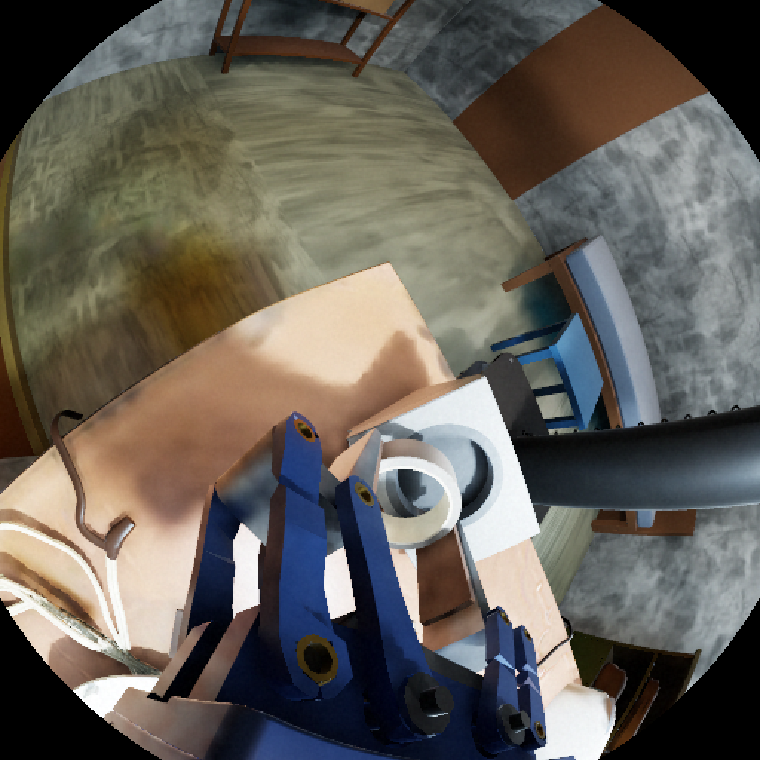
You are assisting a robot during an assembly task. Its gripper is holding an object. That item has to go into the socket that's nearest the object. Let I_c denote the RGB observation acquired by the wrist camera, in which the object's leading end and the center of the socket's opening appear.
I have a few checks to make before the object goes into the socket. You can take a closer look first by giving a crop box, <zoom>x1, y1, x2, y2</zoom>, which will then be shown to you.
<zoom>250, 330, 520, 600</zoom>
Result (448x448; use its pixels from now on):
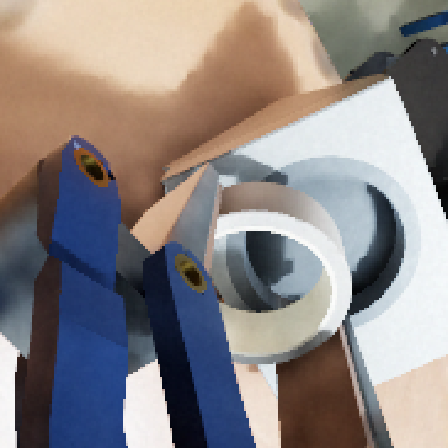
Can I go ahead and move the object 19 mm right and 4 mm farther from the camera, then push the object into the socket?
No. Swing the object's rear end 6 deg closer to the camera, pivoting on its leading end. Then make that move, and push it straight in.
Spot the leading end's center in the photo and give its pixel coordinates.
(257, 258)
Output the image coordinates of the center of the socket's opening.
(325, 252)
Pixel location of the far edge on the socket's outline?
(330, 321)
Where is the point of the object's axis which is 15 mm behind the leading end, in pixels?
(255, 289)
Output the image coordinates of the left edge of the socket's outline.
(243, 261)
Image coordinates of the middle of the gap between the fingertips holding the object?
(251, 267)
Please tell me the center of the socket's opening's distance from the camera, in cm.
14.5 cm
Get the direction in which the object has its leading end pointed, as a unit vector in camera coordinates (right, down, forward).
[0.10, -0.18, 0.98]
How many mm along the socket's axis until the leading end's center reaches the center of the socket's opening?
7 mm
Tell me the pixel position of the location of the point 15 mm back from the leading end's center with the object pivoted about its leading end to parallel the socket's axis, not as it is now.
(256, 283)
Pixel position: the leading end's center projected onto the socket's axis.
(328, 262)
